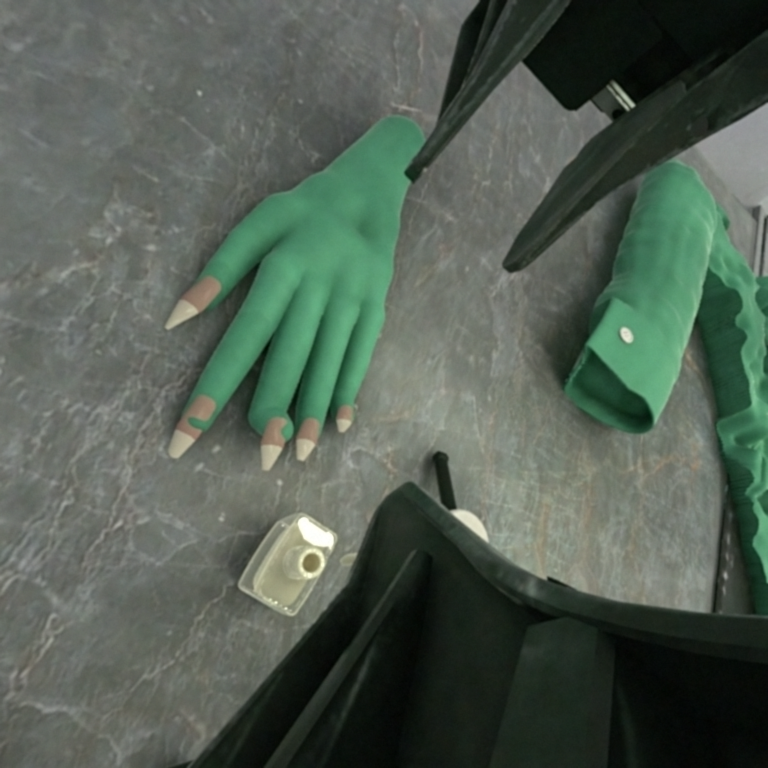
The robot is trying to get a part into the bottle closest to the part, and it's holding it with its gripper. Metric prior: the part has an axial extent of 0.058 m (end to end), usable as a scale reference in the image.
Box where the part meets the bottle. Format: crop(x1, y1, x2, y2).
crop(280, 500, 390, 610)
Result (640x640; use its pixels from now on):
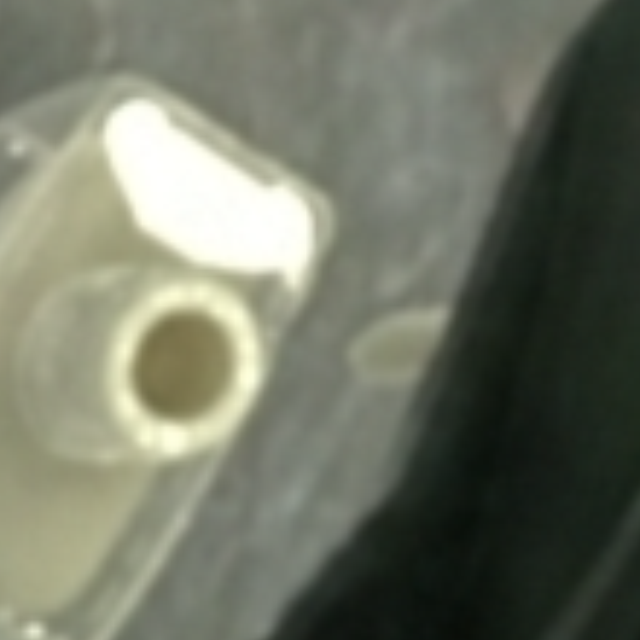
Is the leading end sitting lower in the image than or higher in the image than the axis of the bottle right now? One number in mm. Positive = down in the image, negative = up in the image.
-1
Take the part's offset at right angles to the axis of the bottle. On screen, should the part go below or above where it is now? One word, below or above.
below
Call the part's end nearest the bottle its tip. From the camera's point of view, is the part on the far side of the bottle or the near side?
The near side
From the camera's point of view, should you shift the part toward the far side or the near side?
The far side
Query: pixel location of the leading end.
(368, 352)
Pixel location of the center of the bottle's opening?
(183, 365)
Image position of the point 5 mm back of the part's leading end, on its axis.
(414, 345)
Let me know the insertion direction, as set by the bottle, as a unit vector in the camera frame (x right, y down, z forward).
[-0.50, 0.29, 0.81]
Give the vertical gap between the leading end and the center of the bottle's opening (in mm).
31 mm
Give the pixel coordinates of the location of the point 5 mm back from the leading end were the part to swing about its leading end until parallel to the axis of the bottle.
(409, 351)
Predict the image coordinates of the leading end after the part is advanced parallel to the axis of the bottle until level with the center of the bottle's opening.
(156, 354)
